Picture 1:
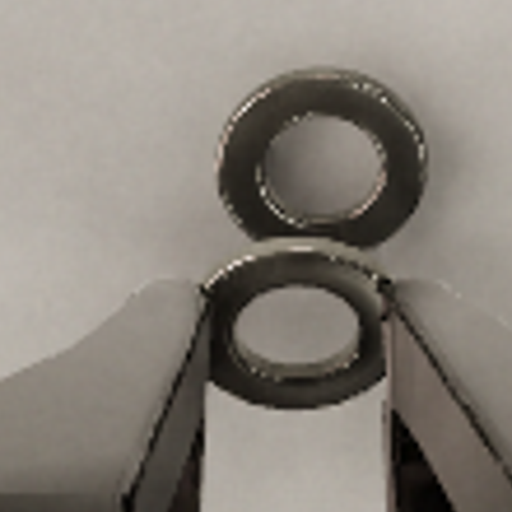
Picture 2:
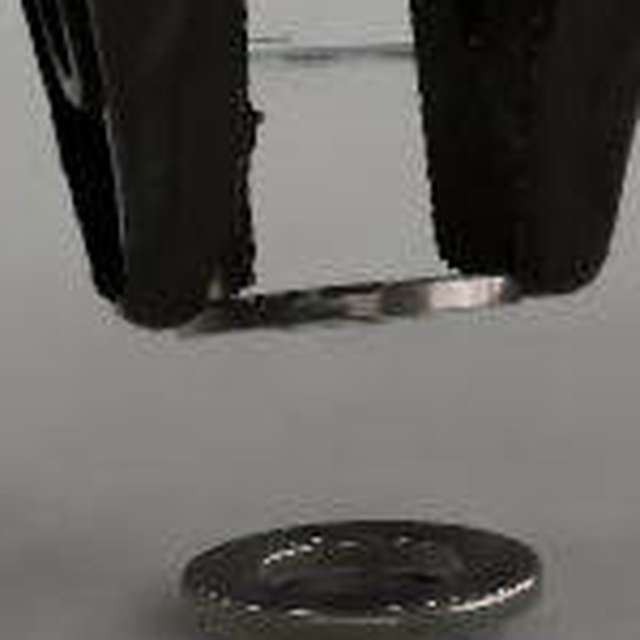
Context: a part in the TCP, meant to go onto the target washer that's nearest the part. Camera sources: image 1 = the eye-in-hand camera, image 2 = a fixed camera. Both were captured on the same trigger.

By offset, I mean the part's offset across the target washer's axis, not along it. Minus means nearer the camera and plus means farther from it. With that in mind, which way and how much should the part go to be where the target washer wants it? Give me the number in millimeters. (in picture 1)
-8.3 mm
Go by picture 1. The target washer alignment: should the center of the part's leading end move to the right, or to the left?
Right
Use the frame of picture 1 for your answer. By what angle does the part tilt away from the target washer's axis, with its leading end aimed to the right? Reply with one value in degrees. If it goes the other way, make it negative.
1
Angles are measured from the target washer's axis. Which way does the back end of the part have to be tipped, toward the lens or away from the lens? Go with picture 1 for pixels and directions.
Toward the lens
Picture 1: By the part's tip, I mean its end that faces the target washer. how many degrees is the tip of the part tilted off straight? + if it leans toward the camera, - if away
+12°
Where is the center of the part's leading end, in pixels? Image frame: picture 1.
(297, 319)
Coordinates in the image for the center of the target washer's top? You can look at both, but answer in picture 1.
(322, 171)
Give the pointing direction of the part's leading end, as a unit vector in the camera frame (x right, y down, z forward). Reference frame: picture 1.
[-0.06, -0.56, 0.82]
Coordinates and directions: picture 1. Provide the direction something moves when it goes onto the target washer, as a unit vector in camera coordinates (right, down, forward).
[-0.08, -0.38, 0.92]
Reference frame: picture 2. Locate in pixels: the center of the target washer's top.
(358, 561)
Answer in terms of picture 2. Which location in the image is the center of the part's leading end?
(346, 324)
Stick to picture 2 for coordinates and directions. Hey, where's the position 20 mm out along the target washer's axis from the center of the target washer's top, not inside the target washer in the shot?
(342, 197)
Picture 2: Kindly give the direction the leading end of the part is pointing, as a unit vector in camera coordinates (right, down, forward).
[0.10, 0.99, 0.01]
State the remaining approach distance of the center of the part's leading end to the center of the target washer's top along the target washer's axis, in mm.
11.5 mm
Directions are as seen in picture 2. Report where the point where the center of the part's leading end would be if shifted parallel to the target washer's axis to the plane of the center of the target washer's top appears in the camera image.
(355, 521)
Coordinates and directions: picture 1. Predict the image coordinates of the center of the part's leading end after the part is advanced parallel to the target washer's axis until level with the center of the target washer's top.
(295, 252)
